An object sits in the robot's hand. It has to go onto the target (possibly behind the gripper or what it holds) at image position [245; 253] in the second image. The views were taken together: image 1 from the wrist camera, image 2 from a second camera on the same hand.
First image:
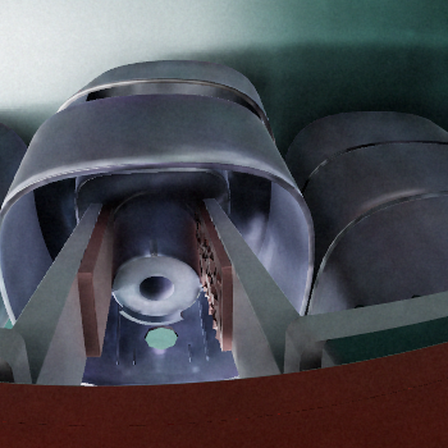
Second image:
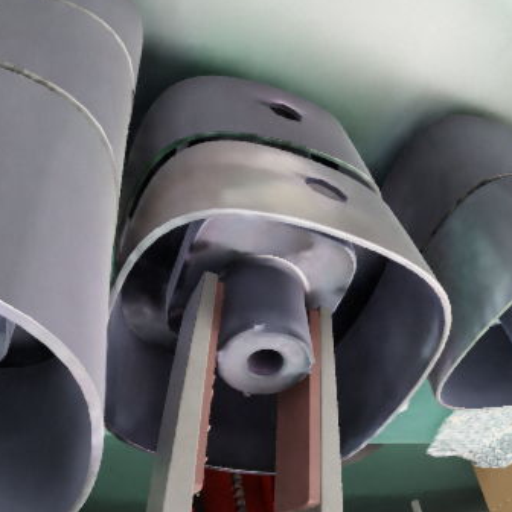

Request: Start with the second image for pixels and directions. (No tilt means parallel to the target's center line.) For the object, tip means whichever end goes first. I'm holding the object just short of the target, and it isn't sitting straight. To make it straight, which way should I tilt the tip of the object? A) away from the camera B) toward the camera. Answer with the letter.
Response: B
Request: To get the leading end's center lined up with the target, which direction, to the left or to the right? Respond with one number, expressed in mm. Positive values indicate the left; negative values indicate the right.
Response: 1
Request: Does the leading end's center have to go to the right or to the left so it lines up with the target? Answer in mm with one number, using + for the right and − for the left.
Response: -1
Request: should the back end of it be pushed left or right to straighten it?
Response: right
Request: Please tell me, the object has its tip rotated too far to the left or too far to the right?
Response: Too far to the right.
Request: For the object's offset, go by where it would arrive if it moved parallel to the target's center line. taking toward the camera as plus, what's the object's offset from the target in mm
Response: -1 mm
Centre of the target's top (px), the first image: (161,196)
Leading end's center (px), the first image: (153,209)
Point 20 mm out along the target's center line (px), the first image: (154,223)
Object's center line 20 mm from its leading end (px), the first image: (154,247)
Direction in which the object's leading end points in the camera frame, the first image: [-0.07, -0.39, 0.92]
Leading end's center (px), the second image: (254,276)
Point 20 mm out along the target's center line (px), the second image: (254,299)
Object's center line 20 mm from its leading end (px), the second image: (259,317)
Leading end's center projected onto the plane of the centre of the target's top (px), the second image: (249,254)
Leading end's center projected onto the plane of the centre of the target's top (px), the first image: (157,196)
